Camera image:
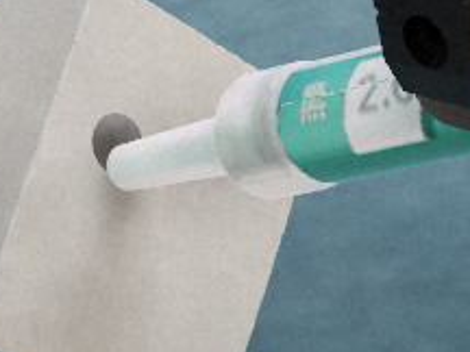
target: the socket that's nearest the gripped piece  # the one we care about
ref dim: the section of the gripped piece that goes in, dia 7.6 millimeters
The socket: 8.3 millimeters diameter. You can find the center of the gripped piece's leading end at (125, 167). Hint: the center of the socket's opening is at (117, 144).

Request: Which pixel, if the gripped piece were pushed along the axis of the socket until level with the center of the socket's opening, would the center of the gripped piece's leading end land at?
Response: (121, 168)
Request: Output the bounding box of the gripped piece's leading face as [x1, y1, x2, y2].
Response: [106, 144, 144, 190]
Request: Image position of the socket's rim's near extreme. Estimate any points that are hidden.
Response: (92, 149)
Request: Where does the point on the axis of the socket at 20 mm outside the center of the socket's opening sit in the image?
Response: (212, 125)
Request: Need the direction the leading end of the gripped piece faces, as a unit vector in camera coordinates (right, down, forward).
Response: [-0.54, 0.16, 0.83]
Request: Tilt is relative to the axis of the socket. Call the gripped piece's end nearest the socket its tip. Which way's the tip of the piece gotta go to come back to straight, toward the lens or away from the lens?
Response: Toward
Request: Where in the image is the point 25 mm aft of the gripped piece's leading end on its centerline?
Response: (240, 141)
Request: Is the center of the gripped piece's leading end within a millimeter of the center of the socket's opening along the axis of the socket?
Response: yes
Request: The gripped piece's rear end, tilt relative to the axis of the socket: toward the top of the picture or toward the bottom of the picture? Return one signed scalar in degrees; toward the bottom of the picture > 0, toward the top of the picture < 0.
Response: -1
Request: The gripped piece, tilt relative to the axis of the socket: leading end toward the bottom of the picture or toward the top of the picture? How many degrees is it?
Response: 1° down
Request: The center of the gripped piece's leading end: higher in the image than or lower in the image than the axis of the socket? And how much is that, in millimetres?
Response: 3.2 mm lower
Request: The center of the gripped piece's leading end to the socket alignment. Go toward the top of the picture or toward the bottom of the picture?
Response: up
